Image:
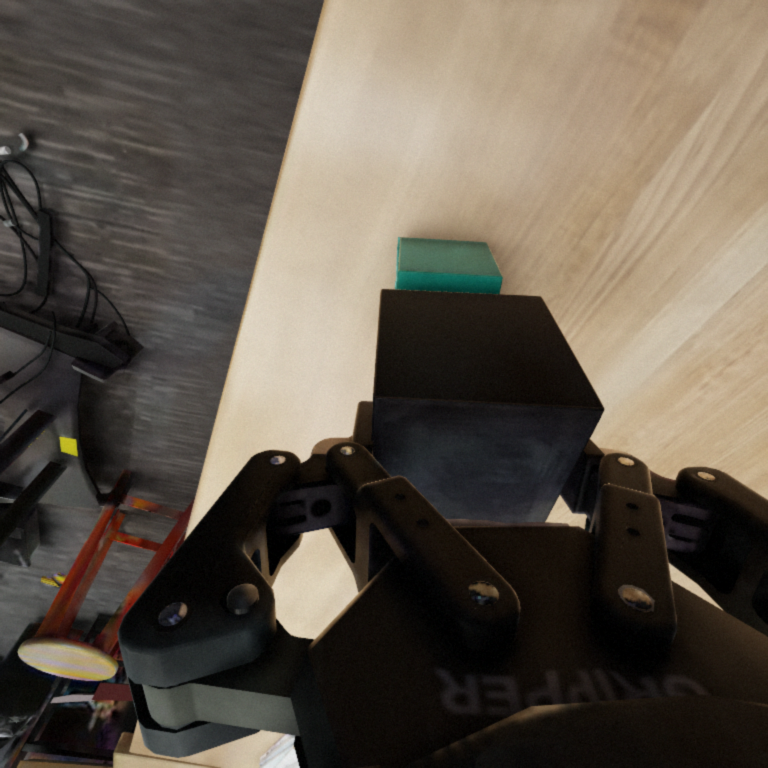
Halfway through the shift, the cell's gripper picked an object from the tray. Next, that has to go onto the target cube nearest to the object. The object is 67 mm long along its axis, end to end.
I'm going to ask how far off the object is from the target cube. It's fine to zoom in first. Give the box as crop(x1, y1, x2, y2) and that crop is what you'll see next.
crop(330, 110, 700, 480)
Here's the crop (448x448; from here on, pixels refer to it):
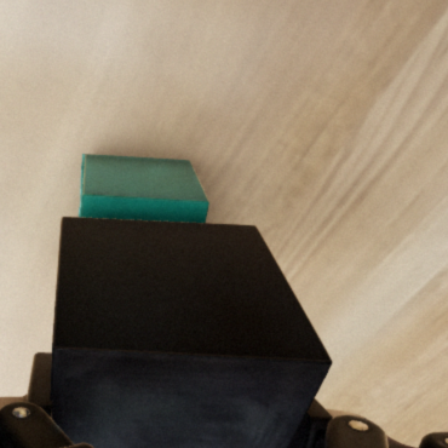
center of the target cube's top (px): [137, 257]
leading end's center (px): [144, 299]
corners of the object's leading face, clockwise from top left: [60, 214], [256, 224], [211, 366], [55, 359]
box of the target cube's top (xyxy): [74, 193, 211, 311]
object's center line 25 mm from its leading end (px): [151, 342]
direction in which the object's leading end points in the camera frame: [0.03, -0.64, 0.77]
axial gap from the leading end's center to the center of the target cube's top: 6 mm
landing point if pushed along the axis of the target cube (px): [143, 291]

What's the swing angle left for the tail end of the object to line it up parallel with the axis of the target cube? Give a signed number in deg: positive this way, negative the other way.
1

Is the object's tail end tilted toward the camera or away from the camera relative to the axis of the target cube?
away

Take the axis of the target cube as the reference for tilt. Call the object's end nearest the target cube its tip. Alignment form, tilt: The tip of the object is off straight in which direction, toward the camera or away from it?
The tip is off straight by 4° toward the camera.

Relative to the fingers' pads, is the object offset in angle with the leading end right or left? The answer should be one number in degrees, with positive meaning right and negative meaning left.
0

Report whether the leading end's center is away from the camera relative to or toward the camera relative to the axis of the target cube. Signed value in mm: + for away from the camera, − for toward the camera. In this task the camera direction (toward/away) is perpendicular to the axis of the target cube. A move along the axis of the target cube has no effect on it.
15

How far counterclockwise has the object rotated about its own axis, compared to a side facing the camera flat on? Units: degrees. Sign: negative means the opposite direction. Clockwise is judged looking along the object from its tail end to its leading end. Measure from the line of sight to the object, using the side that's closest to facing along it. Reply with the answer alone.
-15
